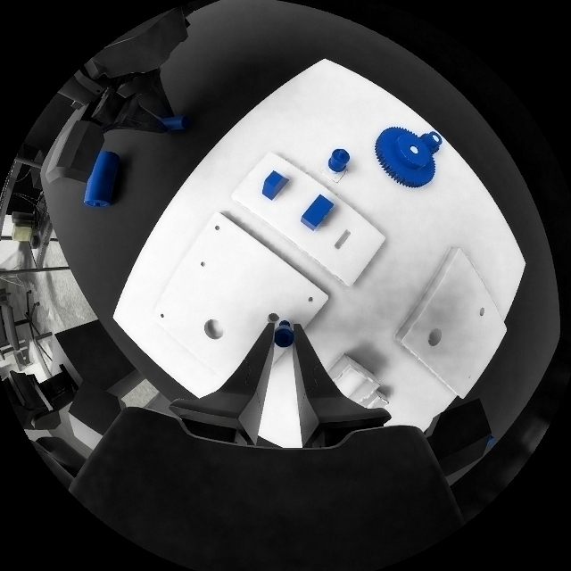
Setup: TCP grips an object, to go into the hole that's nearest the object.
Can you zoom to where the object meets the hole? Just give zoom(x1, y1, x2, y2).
zoom(240, 260, 340, 360)
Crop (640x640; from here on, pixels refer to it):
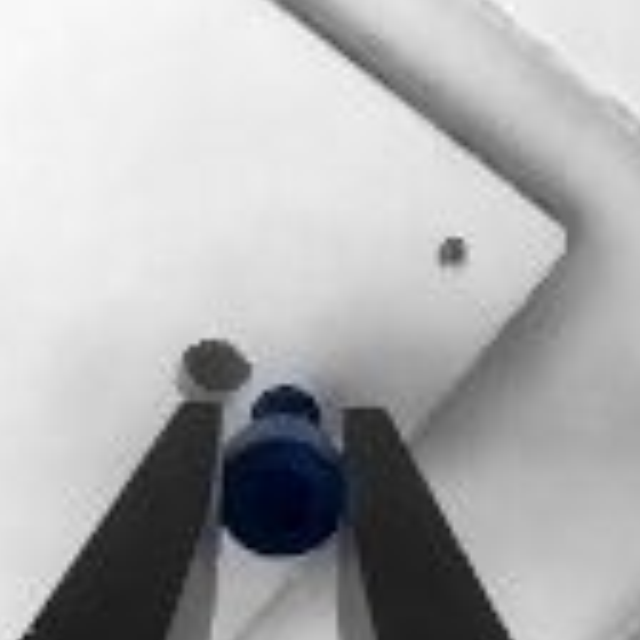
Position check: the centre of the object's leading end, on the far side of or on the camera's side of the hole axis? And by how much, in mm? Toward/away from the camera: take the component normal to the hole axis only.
1.8 mm to the far side
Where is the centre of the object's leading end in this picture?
[285, 417]
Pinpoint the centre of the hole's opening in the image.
[213, 377]
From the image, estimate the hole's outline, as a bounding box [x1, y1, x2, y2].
[176, 341, 251, 412]
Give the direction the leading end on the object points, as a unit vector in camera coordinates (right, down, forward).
[0.01, -0.10, 1.00]
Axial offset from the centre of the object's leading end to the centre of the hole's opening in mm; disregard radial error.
Can't tell exactly at this size: probably 0 to 13 mm. A closer look would help.
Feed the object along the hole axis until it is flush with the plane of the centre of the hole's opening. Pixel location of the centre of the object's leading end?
[286, 406]
